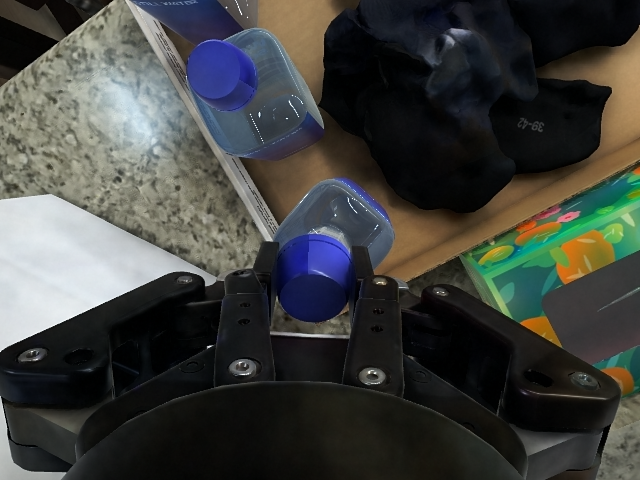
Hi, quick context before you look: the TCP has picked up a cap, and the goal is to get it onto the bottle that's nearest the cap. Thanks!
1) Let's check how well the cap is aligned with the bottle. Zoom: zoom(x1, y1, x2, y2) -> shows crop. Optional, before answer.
zoom(260, 180, 400, 320)
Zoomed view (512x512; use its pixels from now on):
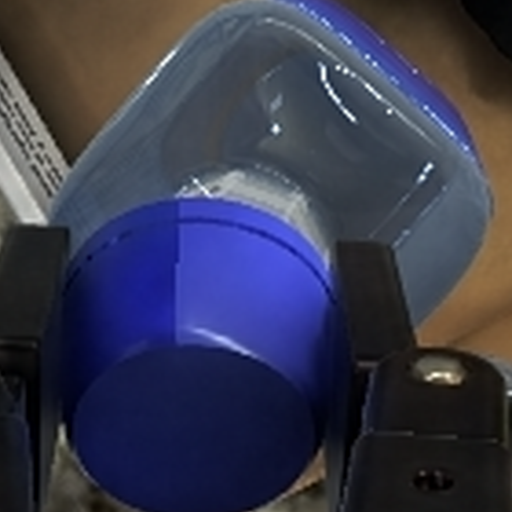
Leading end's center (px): (198, 305)
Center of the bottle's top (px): (224, 284)
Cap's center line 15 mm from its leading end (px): (195, 394)
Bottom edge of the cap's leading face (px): (201, 407)
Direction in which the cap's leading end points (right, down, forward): [0.02, -0.59, 0.81]
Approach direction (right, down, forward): [0.14, -0.15, 0.98]
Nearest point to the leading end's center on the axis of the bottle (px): (193, 328)
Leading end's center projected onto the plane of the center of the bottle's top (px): (229, 264)

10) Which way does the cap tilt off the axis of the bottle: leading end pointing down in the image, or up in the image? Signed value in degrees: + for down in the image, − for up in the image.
-27

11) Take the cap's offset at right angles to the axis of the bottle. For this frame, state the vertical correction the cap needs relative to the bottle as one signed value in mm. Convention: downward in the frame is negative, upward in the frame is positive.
-2.7 mm

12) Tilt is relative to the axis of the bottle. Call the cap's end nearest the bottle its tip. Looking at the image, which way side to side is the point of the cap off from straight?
Left
